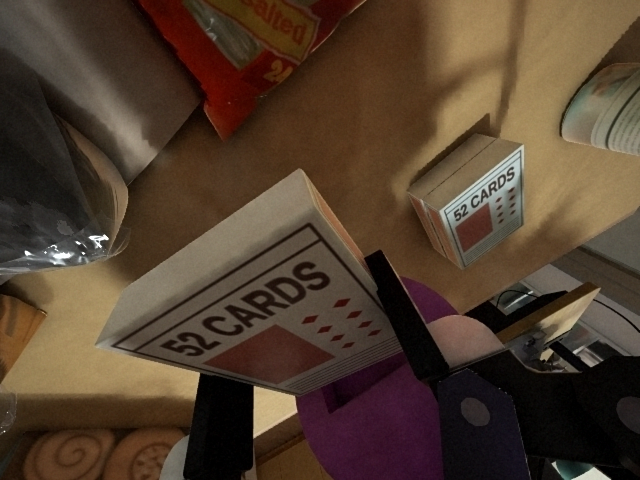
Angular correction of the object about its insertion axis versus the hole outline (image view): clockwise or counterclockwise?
counterclockwise
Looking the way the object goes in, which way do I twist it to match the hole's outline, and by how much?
Counterclockwise, 8°
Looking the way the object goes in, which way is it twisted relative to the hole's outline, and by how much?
Clockwise, 8°
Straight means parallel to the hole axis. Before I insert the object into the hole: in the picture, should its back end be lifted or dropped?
Dropped
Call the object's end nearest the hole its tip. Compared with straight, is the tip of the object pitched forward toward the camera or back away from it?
The tip is pitched back away from the camera.
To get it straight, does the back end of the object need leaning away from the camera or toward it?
Away from the camera
